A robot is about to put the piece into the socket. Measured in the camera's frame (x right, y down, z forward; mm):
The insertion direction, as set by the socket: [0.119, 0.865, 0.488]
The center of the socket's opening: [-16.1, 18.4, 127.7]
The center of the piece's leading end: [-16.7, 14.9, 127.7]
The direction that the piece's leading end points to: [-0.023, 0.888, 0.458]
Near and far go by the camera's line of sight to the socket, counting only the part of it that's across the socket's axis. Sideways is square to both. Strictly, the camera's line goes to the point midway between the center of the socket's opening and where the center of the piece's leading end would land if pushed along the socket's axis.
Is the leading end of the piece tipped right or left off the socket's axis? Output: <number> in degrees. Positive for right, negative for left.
-8

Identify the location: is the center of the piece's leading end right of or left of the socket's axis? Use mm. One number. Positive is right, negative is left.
0.3

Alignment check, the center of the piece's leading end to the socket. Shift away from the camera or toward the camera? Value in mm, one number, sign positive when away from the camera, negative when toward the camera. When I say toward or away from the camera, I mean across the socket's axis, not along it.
-1.8
